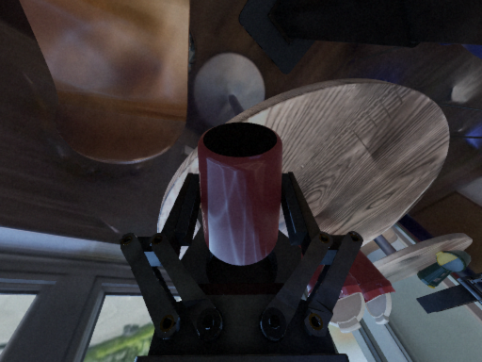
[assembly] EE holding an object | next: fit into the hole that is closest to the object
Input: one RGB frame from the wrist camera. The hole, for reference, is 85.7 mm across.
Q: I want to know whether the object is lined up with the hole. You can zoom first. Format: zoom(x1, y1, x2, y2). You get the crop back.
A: zoom(110, 80, 390, 360)
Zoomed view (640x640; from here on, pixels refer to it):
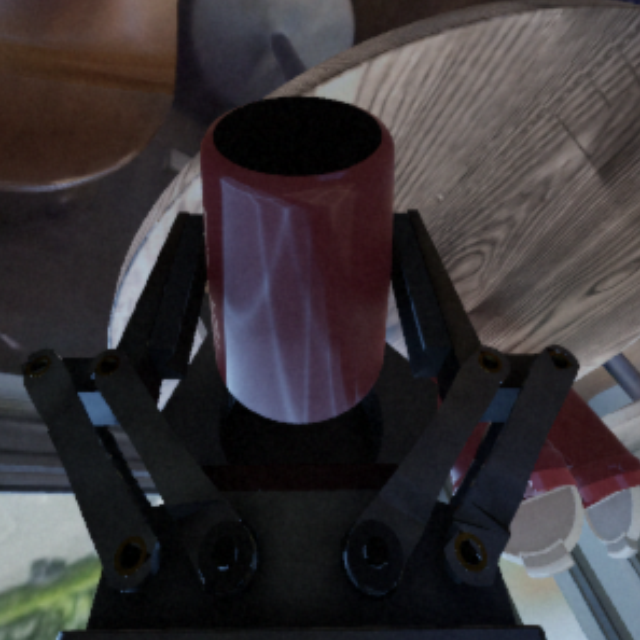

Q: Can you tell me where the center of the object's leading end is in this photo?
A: (299, 337)

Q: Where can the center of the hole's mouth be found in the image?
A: (301, 412)

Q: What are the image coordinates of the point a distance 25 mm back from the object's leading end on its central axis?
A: (299, 306)

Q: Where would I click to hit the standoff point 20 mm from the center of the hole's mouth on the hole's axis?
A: (303, 393)

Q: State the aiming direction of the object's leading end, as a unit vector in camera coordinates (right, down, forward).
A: [0.01, 0.75, 0.66]

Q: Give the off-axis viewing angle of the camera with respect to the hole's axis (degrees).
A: 24

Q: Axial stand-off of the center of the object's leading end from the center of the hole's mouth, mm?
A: Hard to tell at this size: about 25 to 48 mm. A closer look would help.

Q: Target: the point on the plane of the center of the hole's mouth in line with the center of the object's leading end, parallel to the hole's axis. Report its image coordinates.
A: (296, 376)

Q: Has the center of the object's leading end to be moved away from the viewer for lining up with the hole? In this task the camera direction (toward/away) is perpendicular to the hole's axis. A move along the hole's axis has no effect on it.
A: no

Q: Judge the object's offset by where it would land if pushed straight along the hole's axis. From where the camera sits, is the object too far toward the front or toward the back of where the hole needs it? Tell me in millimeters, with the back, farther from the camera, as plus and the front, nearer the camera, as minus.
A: +20 mm

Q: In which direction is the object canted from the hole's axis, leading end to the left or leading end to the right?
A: right

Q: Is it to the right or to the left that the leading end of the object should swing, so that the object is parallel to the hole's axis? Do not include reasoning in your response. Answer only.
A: left
